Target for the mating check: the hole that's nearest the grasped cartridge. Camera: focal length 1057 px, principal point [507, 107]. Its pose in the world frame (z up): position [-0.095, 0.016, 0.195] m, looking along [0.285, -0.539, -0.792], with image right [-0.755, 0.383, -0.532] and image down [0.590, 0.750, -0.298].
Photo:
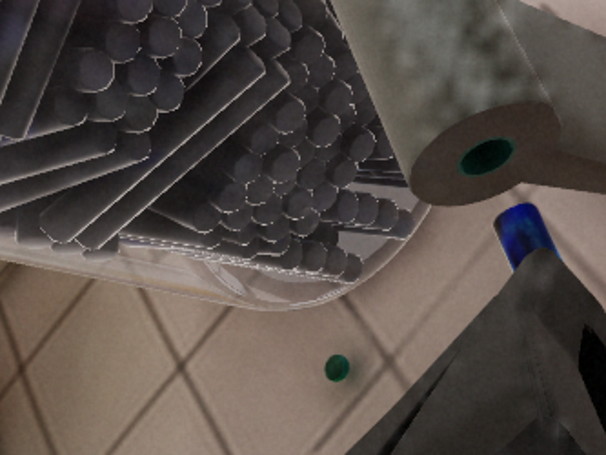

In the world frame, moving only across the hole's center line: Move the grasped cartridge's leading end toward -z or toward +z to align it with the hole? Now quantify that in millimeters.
-z, 2 mm
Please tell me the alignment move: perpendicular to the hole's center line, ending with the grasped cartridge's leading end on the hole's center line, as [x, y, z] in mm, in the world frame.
[0.7, 0.0, -1.9]
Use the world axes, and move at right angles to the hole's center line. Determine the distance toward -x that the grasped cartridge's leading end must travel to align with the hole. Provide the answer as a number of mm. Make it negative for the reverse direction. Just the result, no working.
-1
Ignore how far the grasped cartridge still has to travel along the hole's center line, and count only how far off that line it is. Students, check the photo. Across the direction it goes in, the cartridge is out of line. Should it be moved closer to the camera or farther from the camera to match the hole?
Farther
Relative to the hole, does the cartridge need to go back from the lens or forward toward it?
Back from the lens, 2 mm.
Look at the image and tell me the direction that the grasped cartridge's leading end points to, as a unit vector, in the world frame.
[-0.07, -0.99, 0.13]
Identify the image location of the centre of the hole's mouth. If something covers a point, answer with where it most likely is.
[486, 157]
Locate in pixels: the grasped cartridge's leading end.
[512, 213]
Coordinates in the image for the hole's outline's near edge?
[480, 143]
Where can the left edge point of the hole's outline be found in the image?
[461, 169]
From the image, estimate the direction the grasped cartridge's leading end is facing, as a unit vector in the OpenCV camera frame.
[-0.40, -0.82, 0.41]
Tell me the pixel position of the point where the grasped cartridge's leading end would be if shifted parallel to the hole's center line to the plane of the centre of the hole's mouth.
[483, 151]
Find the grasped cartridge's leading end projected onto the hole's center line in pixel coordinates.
[516, 218]
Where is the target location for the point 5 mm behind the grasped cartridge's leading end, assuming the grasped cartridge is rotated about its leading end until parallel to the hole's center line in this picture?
[525, 240]
